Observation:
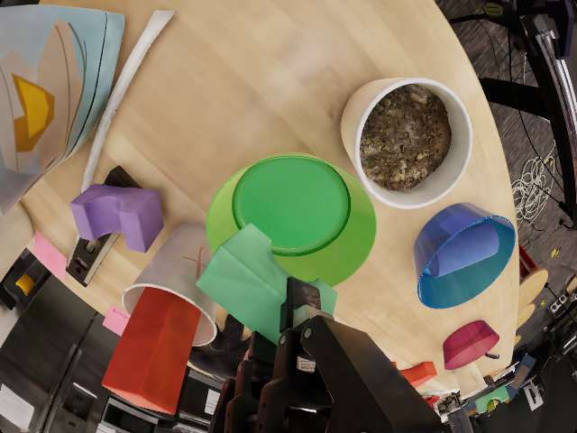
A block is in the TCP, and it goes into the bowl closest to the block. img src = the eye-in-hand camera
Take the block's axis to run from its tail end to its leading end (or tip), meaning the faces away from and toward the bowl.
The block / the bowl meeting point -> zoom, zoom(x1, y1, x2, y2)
zoom(160, 90, 450, 380)
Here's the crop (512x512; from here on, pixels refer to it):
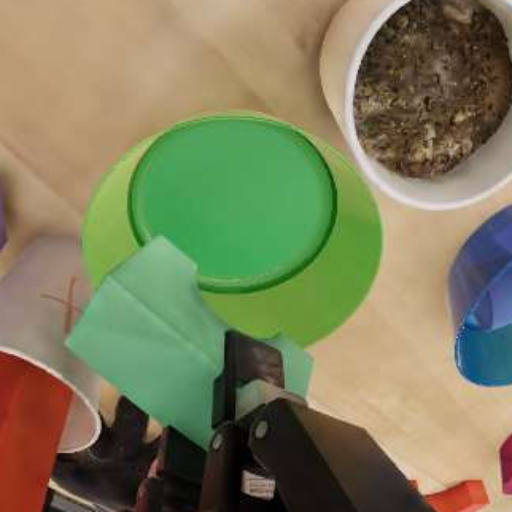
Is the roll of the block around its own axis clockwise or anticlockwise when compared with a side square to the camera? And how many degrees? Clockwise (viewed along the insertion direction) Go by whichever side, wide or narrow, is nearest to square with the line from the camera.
8° clockwise
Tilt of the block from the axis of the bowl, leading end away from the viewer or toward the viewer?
away
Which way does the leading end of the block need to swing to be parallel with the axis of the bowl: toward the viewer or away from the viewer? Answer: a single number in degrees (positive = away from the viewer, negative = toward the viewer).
-13
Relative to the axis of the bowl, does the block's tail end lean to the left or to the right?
left
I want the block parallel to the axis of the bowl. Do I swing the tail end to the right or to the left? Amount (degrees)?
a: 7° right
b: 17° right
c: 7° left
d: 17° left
b
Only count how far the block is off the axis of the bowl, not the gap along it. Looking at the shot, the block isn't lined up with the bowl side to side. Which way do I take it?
Right
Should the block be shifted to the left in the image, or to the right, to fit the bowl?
It should be shifted to the right.
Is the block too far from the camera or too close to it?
Too far from the camera, by 17.6 mm.
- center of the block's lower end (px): (212, 327)
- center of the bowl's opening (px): (232, 266)
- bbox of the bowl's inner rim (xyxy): [85, 120, 380, 362]
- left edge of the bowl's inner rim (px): (86, 261)
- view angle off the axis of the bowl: 38°
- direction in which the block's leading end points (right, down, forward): [0.29, -0.30, 0.91]
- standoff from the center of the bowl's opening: 16.0 mm
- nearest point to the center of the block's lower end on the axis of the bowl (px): (232, 293)
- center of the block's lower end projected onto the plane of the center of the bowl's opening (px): (213, 299)
